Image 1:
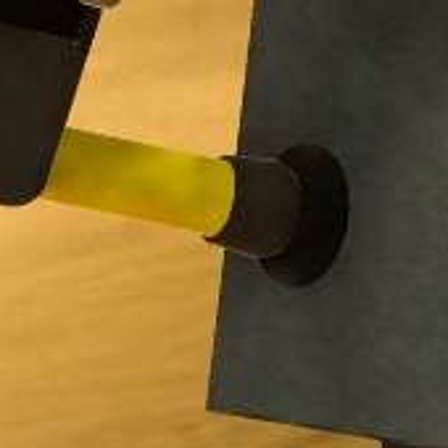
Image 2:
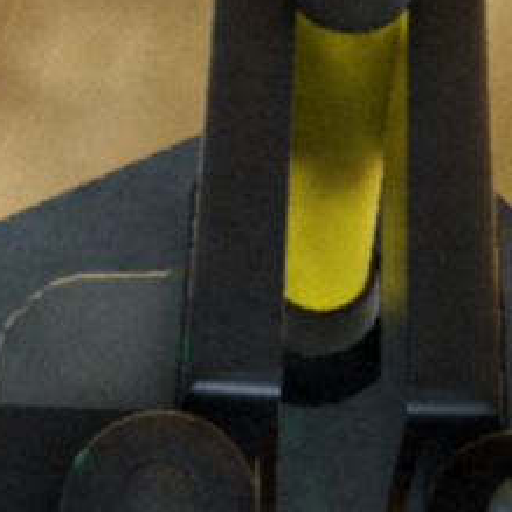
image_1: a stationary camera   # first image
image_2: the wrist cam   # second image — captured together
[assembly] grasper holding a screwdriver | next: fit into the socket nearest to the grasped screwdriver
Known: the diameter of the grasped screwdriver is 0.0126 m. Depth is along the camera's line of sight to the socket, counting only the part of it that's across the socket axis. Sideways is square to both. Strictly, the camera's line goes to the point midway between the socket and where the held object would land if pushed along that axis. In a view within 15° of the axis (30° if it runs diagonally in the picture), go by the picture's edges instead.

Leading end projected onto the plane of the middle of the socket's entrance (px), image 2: (320, 316)
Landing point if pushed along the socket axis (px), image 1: (297, 214)
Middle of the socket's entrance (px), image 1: (299, 215)
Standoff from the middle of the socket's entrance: 3.0 mm
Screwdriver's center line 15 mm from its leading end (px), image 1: (173, 189)
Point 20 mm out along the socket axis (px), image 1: (176, 196)
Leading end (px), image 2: (315, 305)
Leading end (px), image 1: (279, 211)
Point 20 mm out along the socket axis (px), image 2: (274, 230)
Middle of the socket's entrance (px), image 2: (316, 318)
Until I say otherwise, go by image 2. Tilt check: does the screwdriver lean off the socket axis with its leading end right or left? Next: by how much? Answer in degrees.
13 degrees left
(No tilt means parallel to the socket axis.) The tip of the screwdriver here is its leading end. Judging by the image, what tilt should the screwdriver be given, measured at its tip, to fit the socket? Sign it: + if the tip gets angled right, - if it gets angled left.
13°
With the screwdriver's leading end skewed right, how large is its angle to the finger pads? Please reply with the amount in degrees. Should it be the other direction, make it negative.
-1
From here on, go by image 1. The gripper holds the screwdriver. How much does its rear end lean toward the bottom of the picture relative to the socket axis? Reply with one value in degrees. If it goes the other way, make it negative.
-3
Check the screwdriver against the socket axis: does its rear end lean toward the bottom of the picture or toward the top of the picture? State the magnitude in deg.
3 degrees up
